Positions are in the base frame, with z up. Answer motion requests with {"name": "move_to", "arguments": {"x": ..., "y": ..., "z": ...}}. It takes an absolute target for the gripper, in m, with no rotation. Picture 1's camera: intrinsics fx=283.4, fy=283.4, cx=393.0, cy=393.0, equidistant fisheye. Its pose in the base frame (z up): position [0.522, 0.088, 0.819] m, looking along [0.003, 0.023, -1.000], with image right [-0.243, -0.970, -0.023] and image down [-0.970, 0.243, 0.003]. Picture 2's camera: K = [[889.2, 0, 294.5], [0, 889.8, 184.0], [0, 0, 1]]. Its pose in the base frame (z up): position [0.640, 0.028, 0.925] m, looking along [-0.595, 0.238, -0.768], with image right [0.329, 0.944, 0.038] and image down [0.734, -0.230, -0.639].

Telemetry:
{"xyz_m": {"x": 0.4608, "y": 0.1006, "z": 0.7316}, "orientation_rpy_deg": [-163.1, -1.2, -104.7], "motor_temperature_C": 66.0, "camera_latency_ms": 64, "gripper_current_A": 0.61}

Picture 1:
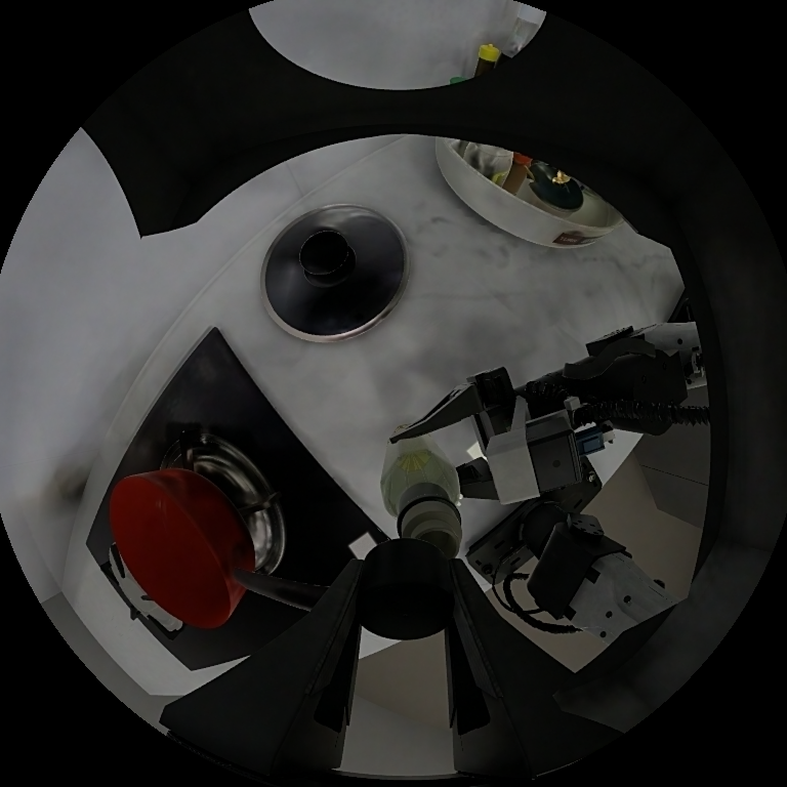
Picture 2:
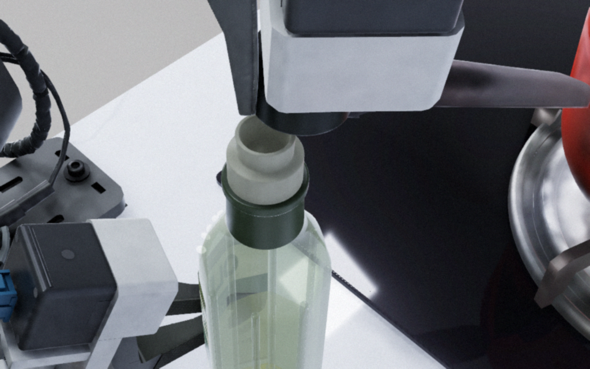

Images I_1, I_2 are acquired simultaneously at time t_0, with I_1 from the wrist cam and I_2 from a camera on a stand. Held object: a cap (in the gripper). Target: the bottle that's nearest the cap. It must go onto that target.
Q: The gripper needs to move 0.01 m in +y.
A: {"name": "move_to", "arguments": {"x": 0.4608, "y": 0.1106, "z": 0.7316}}
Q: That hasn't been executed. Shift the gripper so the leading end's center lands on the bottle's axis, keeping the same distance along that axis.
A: {"name": "move_to", "arguments": {"x": 0.4619, "y": 0.0888, "z": 0.7316}}
